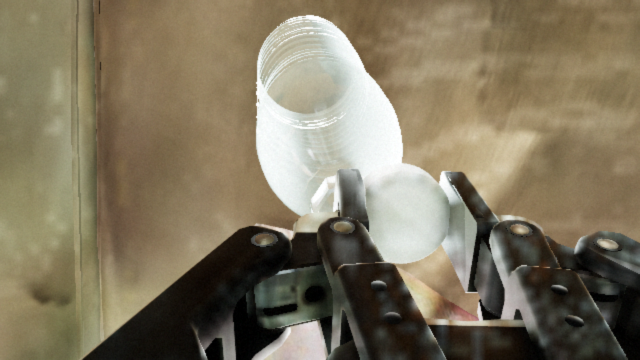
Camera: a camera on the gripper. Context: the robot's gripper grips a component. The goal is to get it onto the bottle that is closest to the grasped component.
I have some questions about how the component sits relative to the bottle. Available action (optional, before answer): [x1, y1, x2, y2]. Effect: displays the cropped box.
[270, 100, 530, 360]
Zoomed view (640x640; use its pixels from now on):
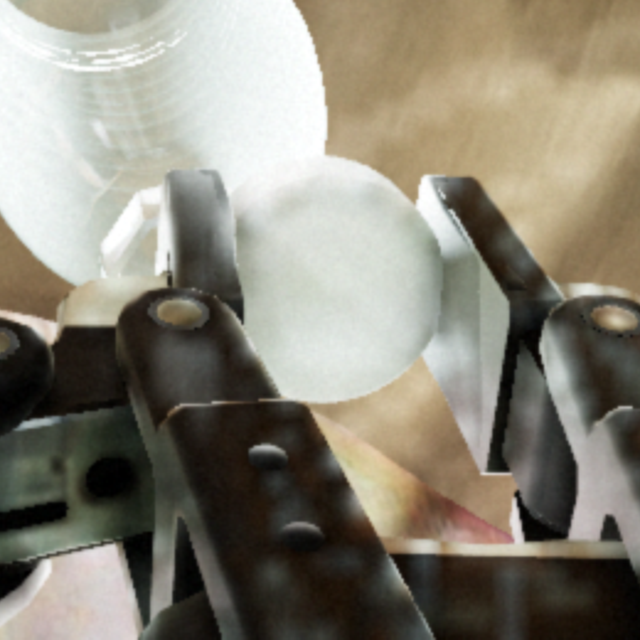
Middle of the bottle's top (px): [196, 283]
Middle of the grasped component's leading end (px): [312, 265]
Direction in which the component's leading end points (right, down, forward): [-0.03, -0.26, 0.97]
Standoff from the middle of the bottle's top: 6.1 mm
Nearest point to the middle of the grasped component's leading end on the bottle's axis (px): [203, 307]
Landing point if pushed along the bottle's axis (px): [302, 242]
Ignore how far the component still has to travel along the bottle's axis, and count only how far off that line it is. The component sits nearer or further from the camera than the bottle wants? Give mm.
Nearer, 0.7 mm.
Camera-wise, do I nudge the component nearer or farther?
farther
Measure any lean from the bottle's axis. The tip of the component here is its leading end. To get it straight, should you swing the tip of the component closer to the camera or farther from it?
closer
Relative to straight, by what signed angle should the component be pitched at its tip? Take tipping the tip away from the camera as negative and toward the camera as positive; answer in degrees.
+13°
